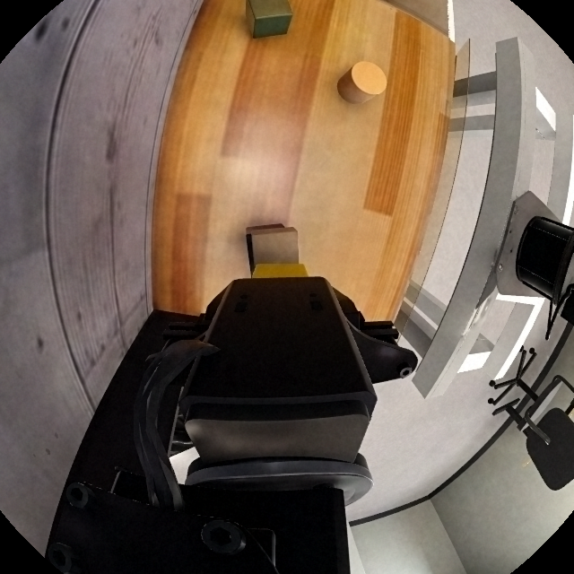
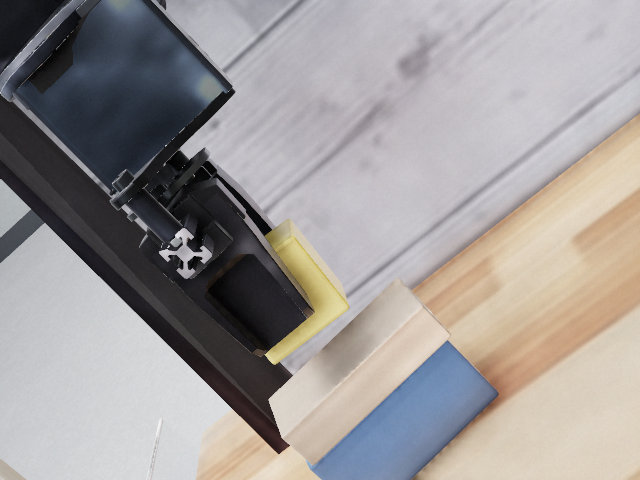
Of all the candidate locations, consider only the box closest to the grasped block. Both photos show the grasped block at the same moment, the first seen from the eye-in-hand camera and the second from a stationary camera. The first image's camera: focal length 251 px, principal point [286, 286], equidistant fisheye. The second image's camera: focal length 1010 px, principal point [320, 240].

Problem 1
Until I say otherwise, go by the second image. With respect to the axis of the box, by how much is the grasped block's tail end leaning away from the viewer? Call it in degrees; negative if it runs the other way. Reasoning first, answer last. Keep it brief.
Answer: Leading end at [309, 324]
10 mm back along its center line: [290, 300]
If it were straight, that would be at [288, 303]
The difference has a component of 1.2 px away from the viewer
At about 1.13 px/mm, that's 1.2 / 1.13 = 1.1 mm
Its tail end leans asin(1.1 / 10) = 6° that way, so its leading end points toward the viewer
So: 6

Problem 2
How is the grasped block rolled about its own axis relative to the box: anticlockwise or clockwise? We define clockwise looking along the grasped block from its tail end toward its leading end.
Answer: Clockwise

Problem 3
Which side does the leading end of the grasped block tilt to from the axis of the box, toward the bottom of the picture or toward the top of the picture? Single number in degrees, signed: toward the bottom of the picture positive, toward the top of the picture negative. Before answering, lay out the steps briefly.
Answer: Leading end at [309, 324]
10 mm back along its center line: [290, 300]
If it were straight, that would be at [288, 303]
The difference has a component of 3.8 px toward the top of the picture
At about 3.23 px/mm, that's 3.8 / 3.23 = 1.2 mm
Its tail end leans asin(1.2 / 10) = 7° that way, so its leading end points toward the bottom of the picture
So: 7

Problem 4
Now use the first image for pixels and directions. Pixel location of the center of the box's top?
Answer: [277, 278]

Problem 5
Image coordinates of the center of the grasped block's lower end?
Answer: [280, 287]

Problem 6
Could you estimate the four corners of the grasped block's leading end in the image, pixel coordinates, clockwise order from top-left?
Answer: [256, 263], [304, 263], [303, 310], [257, 310]

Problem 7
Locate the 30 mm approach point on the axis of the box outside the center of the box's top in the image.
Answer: [284, 299]

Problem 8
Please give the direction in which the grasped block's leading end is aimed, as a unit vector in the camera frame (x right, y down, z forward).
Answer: [-0.03, -0.31, 0.95]

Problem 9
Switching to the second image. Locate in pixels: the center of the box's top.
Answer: [341, 354]

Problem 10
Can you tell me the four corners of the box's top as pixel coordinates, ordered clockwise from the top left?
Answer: [267, 399], [397, 275], [422, 304], [280, 438]

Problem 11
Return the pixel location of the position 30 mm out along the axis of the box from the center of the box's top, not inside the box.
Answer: [277, 292]

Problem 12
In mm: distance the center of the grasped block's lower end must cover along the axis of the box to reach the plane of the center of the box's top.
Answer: 14.8 mm

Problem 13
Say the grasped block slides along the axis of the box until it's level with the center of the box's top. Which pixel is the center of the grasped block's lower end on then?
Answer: [340, 354]

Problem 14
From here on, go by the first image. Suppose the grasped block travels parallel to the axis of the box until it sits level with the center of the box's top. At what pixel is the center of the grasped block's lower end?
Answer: [277, 278]
